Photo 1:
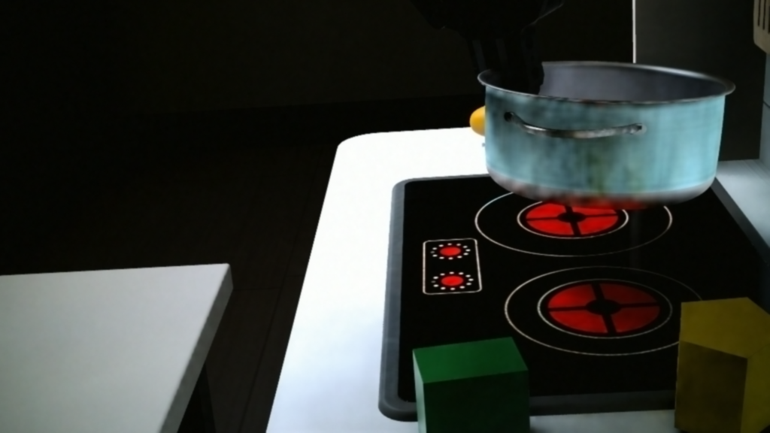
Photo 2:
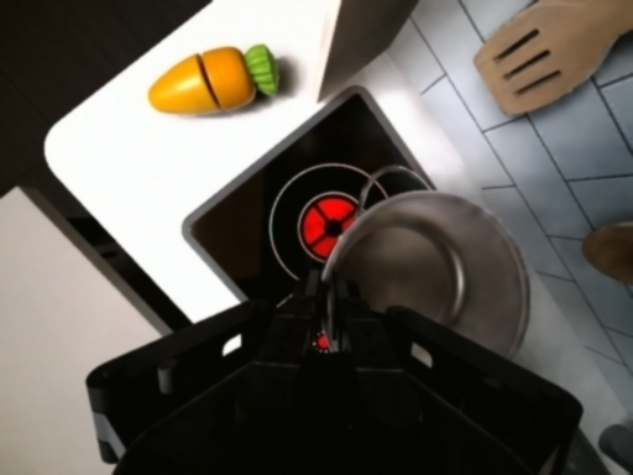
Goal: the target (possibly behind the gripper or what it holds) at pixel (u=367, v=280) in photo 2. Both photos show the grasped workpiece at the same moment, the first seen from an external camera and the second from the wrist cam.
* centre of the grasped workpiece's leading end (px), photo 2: (393, 284)
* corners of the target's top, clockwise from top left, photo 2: (185, 228), (357, 90), (521, 324), (376, 443)
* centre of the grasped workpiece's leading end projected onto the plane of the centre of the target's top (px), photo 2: (376, 272)
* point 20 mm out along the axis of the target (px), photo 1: (576, 221)
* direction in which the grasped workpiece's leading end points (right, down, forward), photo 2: [-0.10, 0.01, 0.99]
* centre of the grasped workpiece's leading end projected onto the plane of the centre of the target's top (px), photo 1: (597, 256)
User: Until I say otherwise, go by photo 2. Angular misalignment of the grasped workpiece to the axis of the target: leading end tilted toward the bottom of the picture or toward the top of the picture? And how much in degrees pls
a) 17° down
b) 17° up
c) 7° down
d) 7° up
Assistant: c
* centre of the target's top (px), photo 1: (577, 257)
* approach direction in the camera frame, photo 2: [-0.10, -0.11, 0.99]
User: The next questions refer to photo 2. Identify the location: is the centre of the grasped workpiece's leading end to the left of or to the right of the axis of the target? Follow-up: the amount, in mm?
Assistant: right, 7.5 mm
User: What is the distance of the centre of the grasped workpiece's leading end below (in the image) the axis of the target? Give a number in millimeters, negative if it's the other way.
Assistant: -7.1
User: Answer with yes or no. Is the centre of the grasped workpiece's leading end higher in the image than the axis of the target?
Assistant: yes
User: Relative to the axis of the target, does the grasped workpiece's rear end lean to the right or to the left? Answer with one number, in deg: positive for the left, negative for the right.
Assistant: 0
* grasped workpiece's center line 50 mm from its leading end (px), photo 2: (427, 299)
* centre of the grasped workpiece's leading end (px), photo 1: (597, 184)
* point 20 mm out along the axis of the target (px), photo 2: (375, 287)
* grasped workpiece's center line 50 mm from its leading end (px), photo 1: (603, 84)
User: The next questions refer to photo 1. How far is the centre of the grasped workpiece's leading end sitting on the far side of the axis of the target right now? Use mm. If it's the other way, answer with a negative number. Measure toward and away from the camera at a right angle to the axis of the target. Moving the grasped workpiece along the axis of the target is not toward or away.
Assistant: 2.4
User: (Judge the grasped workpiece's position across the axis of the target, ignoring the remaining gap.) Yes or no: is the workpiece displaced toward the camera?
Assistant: No
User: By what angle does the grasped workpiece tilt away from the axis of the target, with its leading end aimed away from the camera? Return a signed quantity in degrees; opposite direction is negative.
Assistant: -6
